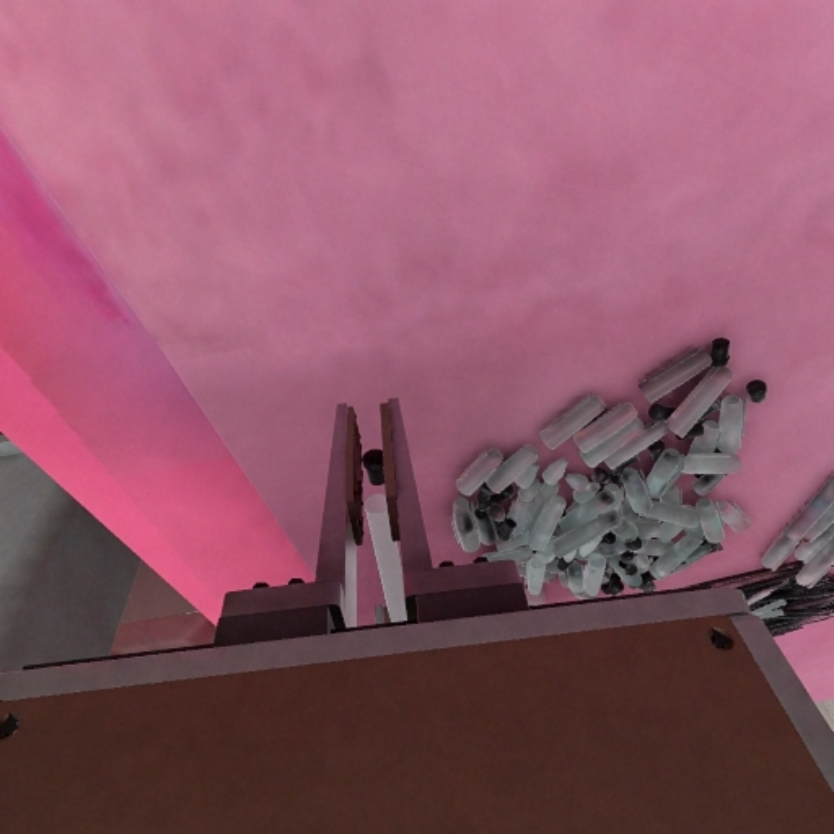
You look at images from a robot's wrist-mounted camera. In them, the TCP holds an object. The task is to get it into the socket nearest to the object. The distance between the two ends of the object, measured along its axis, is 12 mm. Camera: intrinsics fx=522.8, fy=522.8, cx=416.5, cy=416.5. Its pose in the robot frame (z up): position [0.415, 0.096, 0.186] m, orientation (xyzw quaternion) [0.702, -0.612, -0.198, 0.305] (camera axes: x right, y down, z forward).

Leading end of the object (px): (378, 478)
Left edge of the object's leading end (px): (368, 480)
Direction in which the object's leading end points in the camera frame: [0.07, 0.75, 0.66]
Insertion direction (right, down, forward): [0.08, 0.75, 0.65]
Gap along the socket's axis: 11 mm
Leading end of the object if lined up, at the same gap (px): (373, 484)
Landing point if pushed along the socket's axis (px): (381, 498)
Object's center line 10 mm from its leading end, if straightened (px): (374, 459)

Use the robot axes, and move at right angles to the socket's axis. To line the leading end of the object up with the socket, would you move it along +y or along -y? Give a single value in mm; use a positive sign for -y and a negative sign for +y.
-2

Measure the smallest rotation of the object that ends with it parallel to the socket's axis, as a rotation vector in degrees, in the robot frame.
[0, 0, 0]

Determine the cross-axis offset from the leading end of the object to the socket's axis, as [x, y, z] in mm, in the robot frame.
[-0.4, 1.8, 2.5]

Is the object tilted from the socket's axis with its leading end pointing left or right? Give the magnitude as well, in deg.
0°
